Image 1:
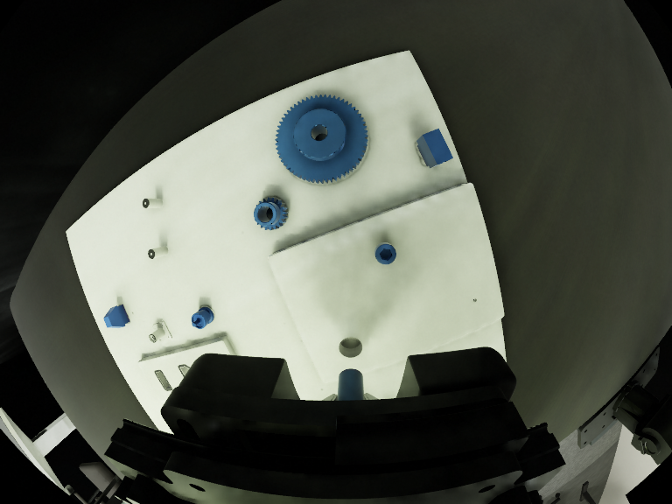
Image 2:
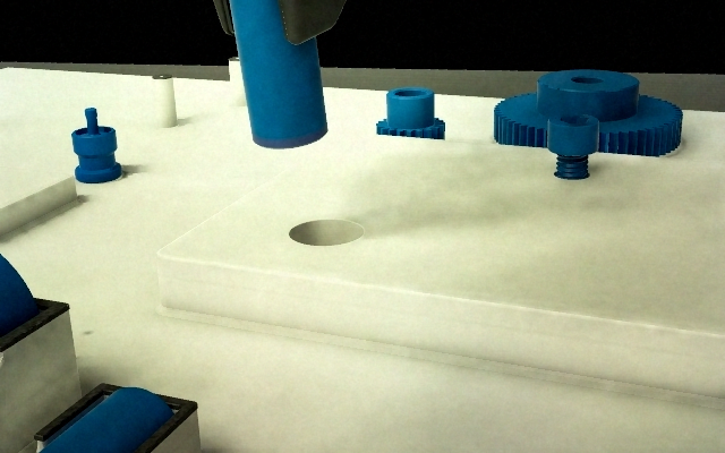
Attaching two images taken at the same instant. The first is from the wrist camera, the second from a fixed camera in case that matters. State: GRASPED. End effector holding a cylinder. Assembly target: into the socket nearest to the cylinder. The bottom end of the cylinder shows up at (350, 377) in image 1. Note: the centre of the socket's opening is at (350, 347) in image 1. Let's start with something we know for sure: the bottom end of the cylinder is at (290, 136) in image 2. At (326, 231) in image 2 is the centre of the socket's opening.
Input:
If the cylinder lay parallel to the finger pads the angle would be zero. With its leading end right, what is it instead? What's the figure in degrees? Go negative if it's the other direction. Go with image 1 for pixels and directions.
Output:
1

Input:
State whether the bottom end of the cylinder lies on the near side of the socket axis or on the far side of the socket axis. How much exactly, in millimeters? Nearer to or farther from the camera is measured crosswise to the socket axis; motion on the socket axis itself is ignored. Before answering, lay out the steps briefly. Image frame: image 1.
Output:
Image 1: leading end at (350, 377), socket at (350, 347)
Image 2: leading end at (290, 136), socket at (326, 231)
Let g be the gap along the axis, d the offset away from image 1's camera, and s the offset to the right in image 1
s ≈ -0.1 mm
In image 1 it looks 19.9 mm out along the axis: 0.48 g + 0.88 d = 19.9
In image 2 it looks 20.4 mm out along the axis: 0.94 g - 0.25 d - 0.25 s = 20.4
Solving: g = 24.2 mm, d = 9.4 mm
Answer: Far side, 9.4 mm

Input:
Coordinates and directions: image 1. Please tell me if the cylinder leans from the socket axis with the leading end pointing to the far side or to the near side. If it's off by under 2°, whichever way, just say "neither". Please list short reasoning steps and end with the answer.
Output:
If it were straight, the cylinder would be seen about 35° from end-on
It's seen about 41° from end-on
Its rear end leans 41 - 35 = 6° to the far side, so its leading end points to the near side
Answer: Near side
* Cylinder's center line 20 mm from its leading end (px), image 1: (350, 398)
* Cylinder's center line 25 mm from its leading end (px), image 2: (273, 18)
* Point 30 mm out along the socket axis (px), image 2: (320, 101)
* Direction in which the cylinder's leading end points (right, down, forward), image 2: [0.11, 0.90, 0.42]
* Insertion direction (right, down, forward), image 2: [0.03, 0.94, 0.35]
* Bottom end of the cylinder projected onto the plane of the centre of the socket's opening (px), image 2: (296, 243)
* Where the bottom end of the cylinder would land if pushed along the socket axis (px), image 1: (350, 358)
